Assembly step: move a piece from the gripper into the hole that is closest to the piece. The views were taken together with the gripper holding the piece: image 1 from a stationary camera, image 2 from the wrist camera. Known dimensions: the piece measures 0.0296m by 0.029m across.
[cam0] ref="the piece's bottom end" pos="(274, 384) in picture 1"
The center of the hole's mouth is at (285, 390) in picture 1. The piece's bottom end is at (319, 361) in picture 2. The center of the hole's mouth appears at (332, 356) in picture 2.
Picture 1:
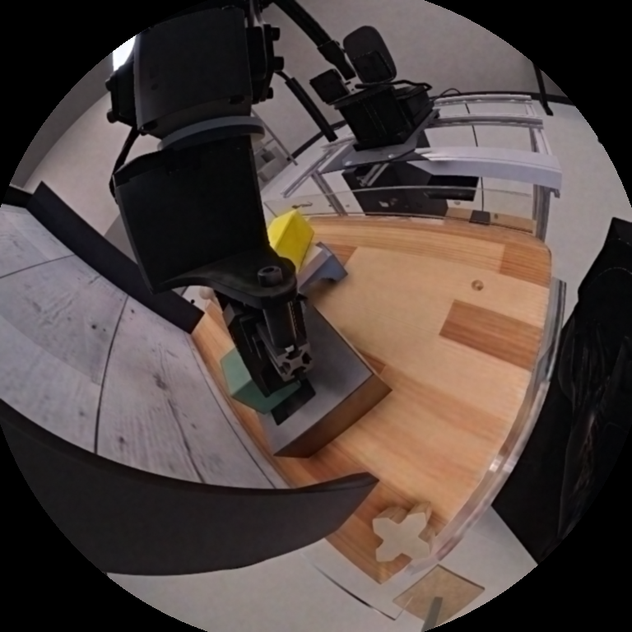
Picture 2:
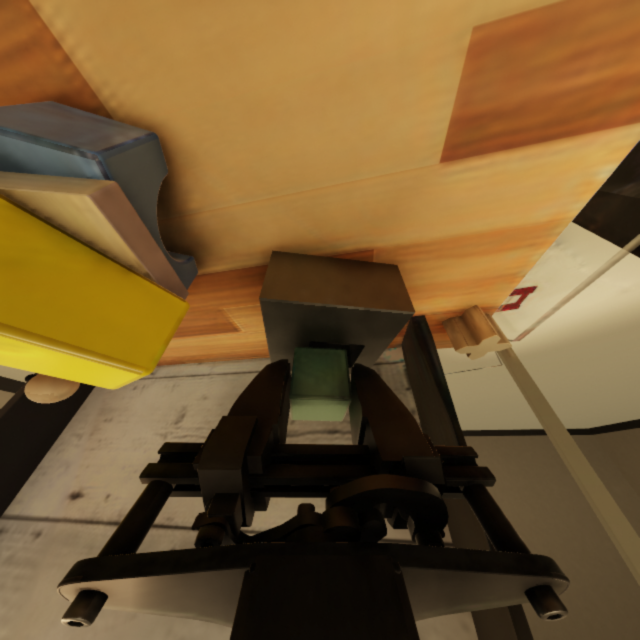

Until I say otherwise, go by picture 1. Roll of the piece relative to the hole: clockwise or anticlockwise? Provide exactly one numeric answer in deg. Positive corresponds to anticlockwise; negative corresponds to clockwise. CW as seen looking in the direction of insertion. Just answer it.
3
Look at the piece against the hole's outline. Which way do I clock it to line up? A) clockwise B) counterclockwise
A
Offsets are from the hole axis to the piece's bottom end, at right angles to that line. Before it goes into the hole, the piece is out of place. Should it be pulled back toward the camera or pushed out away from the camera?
Pulled back
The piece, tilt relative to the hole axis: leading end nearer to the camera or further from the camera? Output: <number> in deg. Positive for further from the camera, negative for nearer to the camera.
4
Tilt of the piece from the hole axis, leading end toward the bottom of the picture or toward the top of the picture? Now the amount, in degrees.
down, 8°
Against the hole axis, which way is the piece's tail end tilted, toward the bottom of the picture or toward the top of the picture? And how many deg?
up, 8°
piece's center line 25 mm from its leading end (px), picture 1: (248, 365)
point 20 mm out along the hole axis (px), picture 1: (261, 380)
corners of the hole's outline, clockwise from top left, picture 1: (260, 387), (293, 356), (316, 394), (277, 426)
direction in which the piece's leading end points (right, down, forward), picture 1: [0.43, 0.60, 0.68]
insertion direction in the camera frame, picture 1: [0.53, 0.50, 0.68]
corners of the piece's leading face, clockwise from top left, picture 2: (294, 345), (346, 348), (339, 374), (295, 373)
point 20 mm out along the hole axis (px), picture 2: (334, 389)
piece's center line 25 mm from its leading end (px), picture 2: (318, 401)
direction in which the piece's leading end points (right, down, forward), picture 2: [0.00, -0.69, 0.72]
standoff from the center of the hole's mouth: 2.2 mm
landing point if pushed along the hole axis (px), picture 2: (319, 358)
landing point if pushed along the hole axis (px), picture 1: (276, 385)
